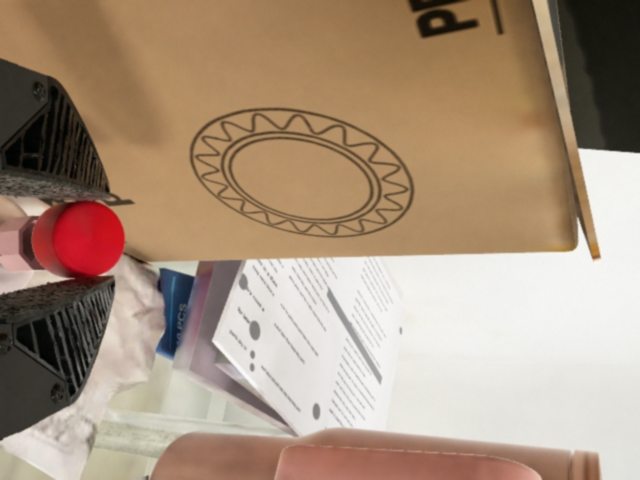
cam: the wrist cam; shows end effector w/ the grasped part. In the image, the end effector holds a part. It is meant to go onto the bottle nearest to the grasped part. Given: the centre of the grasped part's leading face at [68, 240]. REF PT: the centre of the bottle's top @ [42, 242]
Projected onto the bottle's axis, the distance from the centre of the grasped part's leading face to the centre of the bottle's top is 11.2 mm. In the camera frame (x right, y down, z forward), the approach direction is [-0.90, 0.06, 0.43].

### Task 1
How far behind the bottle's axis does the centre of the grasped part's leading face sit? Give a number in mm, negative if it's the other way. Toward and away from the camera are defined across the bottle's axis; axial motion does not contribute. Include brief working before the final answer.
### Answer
Leading end at [68, 240], bottle at [42, 242]
Gap along the axis ≈ 11.2 mm
Pushed straight on, it lands at [43, 242]
Its miss has a component of 0.8 px away from the viewer
Scale that way ≈ 2.59 px/mm
Offset = 0.8 / 2.59 = 0.3 mm
So: +0.3
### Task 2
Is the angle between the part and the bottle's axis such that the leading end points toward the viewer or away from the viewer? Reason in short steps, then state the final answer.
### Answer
If it were straight, the part would be seen about 42° from end-on
It's seen about 26° from end-on
Its rear end leans 42 - 26 = 16° toward the viewer, so its leading end points away from the viewer
So: away
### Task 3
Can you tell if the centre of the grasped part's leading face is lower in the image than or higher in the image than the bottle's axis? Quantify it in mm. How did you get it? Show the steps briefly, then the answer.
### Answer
Leading end at [68, 240], bottle at [42, 242]
Gap along the axis ≈ 11.2 mm
Pushed straight on, it lands at [43, 242]
Its miss has a component of 0.3 px toward the top of the picture
Scale that way ≈ 3.06 px/mm
Offset = 0.3 / 3.06 = 0.1 mm
So: higher, 0.1 mm
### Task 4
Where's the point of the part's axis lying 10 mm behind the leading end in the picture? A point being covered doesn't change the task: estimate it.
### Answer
[83, 239]
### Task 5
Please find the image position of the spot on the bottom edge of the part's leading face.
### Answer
[71, 277]
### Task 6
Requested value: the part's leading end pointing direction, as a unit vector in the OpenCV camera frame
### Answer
[-0.75, 0.04, 0.66]
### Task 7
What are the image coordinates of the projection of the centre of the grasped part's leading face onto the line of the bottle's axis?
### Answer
[67, 240]
